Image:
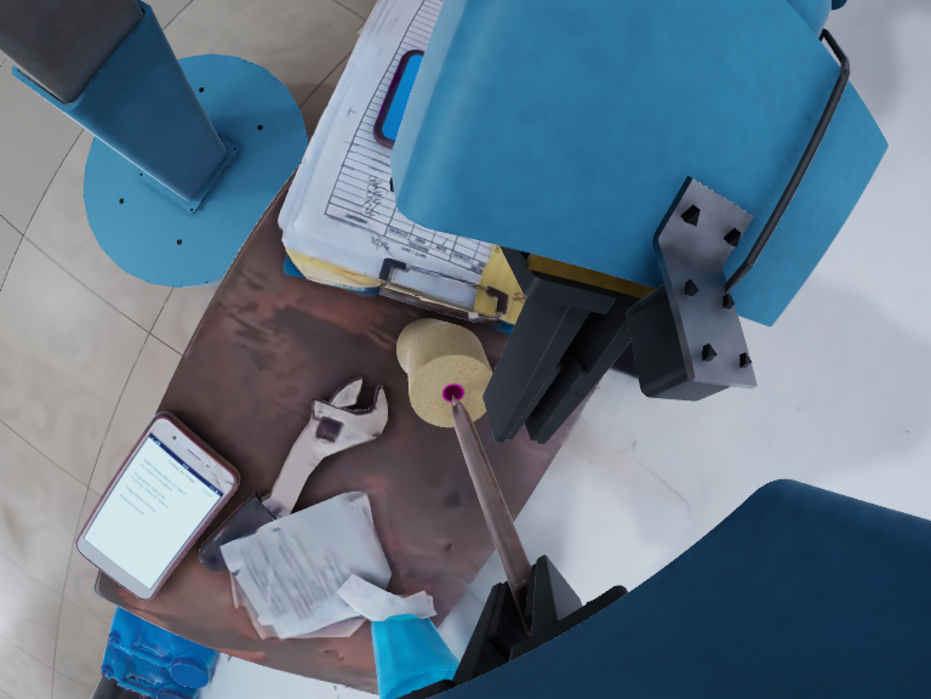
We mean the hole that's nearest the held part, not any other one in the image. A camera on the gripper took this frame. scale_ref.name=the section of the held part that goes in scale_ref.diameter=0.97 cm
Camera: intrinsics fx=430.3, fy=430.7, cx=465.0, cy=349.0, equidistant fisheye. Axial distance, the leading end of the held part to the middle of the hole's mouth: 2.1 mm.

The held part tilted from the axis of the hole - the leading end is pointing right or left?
Left
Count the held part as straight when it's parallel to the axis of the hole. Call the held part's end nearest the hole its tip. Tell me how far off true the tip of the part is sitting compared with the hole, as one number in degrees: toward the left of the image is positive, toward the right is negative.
4°
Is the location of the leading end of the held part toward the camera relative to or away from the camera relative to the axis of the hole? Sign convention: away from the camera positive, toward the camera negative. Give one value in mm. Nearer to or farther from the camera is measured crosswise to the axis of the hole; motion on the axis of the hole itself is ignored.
0
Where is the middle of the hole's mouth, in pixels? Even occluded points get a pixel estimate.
(453, 393)
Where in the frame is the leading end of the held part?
(453, 395)
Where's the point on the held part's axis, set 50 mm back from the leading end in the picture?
(474, 454)
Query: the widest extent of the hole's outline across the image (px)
18 px
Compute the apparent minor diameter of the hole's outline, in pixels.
15 px
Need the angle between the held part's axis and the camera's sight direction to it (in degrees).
35°
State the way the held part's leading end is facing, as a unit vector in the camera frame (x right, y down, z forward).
[-0.22, -0.46, 0.86]
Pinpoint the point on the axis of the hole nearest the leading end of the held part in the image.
(453, 395)
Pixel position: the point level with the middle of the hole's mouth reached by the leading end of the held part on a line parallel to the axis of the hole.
(452, 393)
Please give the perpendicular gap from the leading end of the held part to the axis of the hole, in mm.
1 mm
